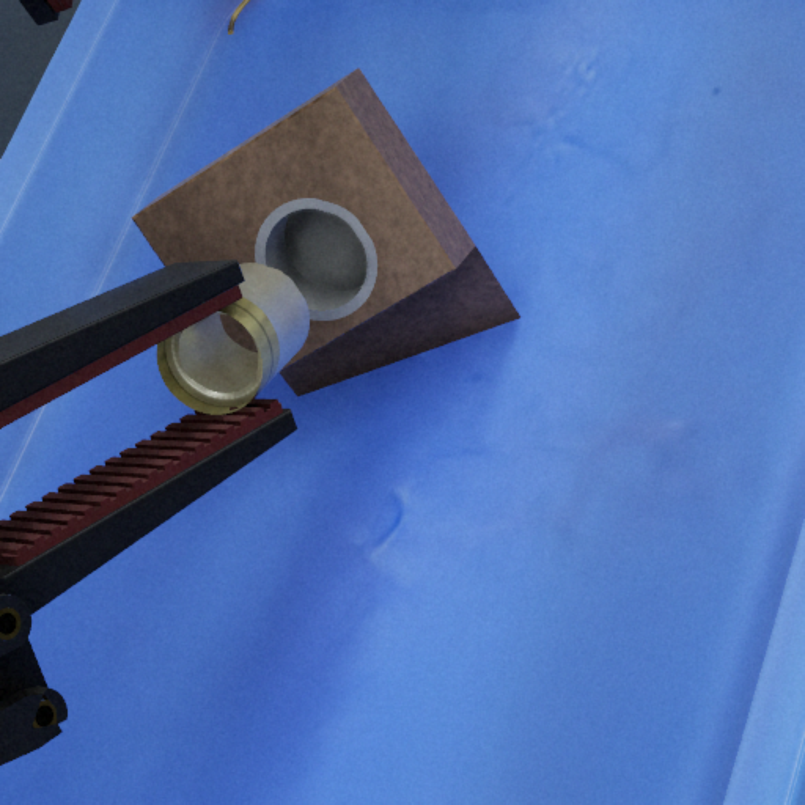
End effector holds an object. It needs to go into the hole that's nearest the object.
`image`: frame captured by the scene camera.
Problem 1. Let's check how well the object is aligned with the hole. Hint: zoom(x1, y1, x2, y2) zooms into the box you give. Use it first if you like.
zoom(150, 160, 440, 450)
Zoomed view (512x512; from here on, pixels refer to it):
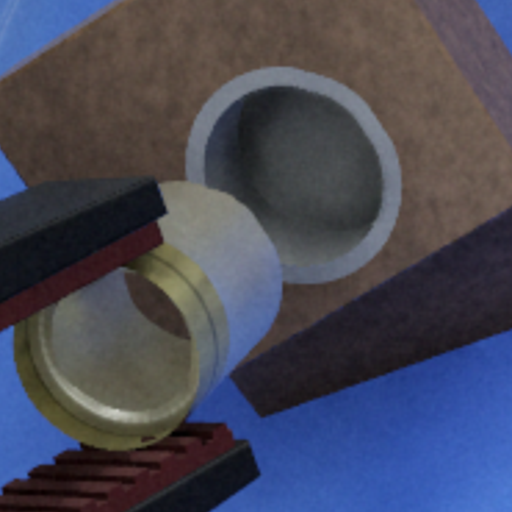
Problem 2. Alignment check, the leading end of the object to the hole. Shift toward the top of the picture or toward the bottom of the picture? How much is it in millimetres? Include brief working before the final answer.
Leading end at (192, 271), hole at (293, 176)
Gap along the axis ≈ 32.1 mm
Pushed straight in, it lands at (275, 188)
Its miss has a component of 13.9 px toward the bottom of the picture
Scale that way ≈ 7.45 px/mm
Offset = 13.9 / 7.45 = 1.9 mm
So: 1.9 mm up
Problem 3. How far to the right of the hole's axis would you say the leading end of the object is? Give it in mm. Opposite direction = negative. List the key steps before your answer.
Leading end at (192, 271), hole at (293, 176)
Gap along the axis ≈ 32.1 mm
Pushed straight in, it lands at (275, 188)
Its miss has a component of 17.8 px to the left
Scale that way ≈ 7.47 px/mm
Offset = 17.8 / 7.47 = 2.4 mm
So: -2.4
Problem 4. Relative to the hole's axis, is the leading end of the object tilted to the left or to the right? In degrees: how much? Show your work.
Leading end at (192, 271)
30 mm back along its center line: (105, 356)
If it were straight, that would be at (106, 358)
The difference has a component of 0.9 px to the left
At about 8.19 px/mm, that's 0.9 / 8.19 = 0.1 mm
Its tail end leans asin(0.1 / 30) = 0° that way
So: 0°
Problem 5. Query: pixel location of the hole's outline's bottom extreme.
(294, 265)
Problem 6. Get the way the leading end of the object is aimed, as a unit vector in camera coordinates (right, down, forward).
[0.28, -0.36, 0.89]
